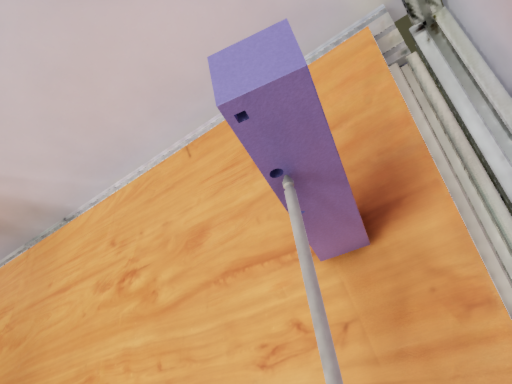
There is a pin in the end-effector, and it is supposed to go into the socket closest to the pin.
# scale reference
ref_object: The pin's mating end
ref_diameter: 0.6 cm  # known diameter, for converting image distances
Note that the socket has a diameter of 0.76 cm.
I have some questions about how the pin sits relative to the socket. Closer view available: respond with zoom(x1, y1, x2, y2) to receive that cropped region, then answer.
zoom(230, 140, 330, 240)
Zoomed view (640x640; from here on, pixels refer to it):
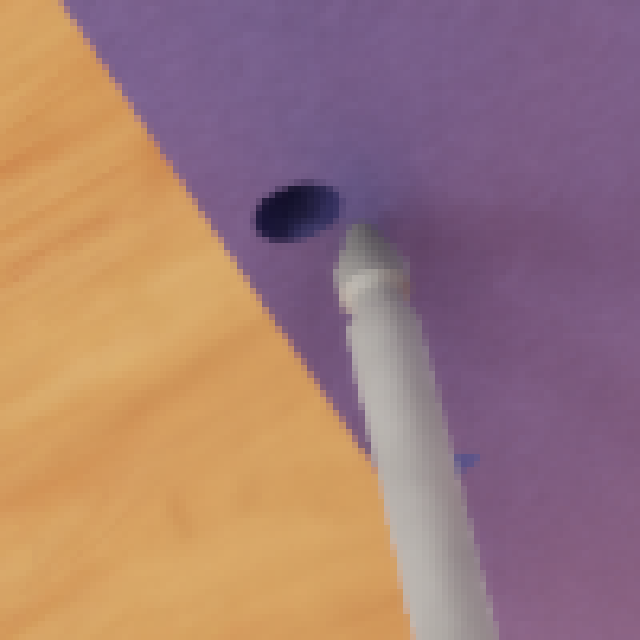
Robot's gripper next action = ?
Swing the pin's tail end 3 degrees to the right and 7 degrees further from the camera, pivoting on its leading end. Move the pin 5 mm to the left and 4 mm nearer to the camera. Then slide it straight in.
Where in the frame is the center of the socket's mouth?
(297, 212)
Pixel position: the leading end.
(360, 229)
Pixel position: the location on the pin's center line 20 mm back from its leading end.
(401, 405)
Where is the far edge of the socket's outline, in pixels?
(305, 239)
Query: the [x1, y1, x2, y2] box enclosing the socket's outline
[253, 182, 341, 242]
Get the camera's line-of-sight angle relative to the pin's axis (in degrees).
46 degrees
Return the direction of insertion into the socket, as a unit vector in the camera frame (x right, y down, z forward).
[-0.18, -0.79, 0.59]
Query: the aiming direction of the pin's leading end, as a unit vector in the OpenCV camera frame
[-0.11, -0.72, 0.68]
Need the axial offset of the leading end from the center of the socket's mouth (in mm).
0 mm
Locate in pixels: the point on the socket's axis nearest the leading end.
(297, 214)
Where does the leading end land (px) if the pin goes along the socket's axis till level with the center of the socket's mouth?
(360, 227)
